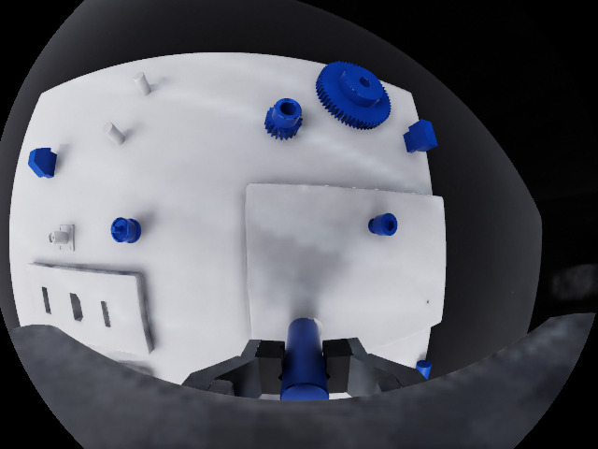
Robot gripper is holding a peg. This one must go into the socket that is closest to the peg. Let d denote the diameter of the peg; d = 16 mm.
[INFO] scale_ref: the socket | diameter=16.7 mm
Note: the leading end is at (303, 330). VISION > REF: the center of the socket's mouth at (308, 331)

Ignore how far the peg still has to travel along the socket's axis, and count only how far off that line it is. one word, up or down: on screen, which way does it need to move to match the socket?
down
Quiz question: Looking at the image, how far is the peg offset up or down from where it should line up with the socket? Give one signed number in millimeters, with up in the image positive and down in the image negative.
+4.0 mm
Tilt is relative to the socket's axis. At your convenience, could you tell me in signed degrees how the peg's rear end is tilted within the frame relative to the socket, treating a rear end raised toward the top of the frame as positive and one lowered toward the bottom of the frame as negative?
-5°
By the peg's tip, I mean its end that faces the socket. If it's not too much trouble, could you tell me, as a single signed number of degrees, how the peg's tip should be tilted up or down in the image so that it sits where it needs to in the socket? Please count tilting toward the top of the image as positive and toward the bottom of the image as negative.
-5°
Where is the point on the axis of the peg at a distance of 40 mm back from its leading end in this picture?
(304, 382)
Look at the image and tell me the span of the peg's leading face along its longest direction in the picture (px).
31 px
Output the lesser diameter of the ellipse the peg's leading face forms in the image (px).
26 px
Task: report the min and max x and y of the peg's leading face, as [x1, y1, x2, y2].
[287, 317, 318, 343]
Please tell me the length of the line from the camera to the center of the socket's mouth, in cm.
12.4 cm
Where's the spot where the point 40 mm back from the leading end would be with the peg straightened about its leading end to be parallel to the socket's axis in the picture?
(335, 371)
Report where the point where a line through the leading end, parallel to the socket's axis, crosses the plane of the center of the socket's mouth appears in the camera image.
(299, 326)
